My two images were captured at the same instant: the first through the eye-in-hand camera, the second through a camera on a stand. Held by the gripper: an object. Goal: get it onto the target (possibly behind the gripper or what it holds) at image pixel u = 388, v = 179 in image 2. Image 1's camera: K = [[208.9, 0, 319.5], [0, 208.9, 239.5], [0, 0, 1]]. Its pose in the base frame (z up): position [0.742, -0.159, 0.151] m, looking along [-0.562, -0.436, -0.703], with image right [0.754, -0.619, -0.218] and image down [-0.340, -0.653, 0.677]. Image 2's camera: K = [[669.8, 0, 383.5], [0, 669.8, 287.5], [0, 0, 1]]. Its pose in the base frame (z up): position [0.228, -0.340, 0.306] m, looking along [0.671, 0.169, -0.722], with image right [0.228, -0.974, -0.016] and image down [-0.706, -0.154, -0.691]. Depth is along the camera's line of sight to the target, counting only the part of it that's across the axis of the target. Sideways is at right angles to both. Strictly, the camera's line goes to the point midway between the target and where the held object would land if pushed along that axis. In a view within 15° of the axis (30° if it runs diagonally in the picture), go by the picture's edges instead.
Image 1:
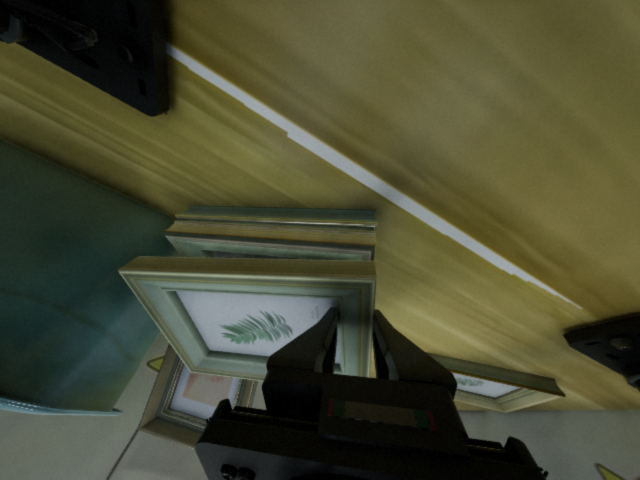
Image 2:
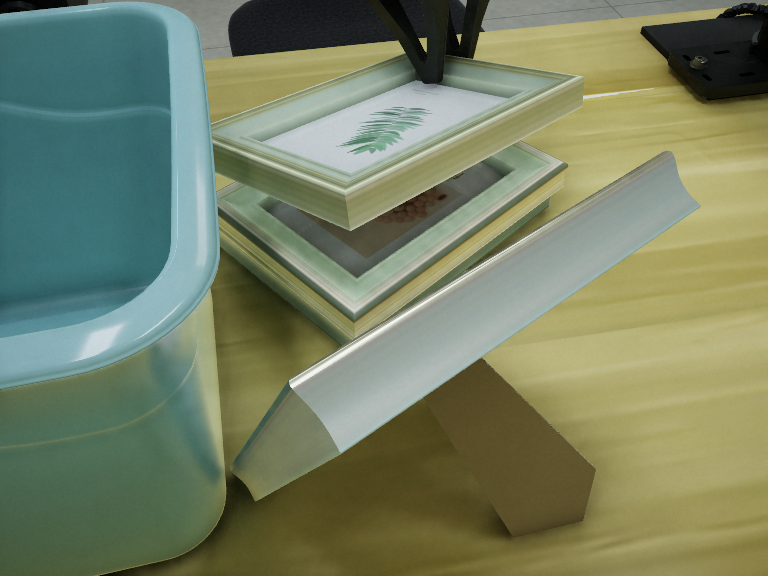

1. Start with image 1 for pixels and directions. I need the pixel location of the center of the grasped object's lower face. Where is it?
(264, 320)

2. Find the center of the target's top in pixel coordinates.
(276, 290)

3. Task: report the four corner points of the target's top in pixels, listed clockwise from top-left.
(162, 234), (373, 249), (367, 335), (225, 311)

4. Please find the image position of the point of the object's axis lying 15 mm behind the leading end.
(258, 334)

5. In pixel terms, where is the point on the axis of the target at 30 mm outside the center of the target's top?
(264, 317)

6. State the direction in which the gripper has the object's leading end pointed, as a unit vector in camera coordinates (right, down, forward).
[0.15, -0.51, 0.85]

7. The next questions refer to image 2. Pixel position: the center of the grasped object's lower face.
(390, 135)

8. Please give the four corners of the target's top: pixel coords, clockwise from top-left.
(202, 197), (413, 85), (567, 161), (353, 316)

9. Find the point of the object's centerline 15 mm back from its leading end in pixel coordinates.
(388, 111)

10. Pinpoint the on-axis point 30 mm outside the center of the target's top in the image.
(388, 139)

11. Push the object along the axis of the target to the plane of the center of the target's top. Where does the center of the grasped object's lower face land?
(391, 178)

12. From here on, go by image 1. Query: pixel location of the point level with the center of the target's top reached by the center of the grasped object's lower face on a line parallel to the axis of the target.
(277, 290)

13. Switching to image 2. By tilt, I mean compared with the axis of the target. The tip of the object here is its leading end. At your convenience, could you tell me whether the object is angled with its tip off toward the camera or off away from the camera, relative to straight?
Toward

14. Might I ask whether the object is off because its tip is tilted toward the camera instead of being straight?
Yes

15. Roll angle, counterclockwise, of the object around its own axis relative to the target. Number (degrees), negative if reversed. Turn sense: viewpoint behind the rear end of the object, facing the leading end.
0.4

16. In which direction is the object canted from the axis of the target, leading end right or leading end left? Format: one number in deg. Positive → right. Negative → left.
4.8

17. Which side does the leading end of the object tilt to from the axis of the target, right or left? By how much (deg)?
right, 4.8 degrees

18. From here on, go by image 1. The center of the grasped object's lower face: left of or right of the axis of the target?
right
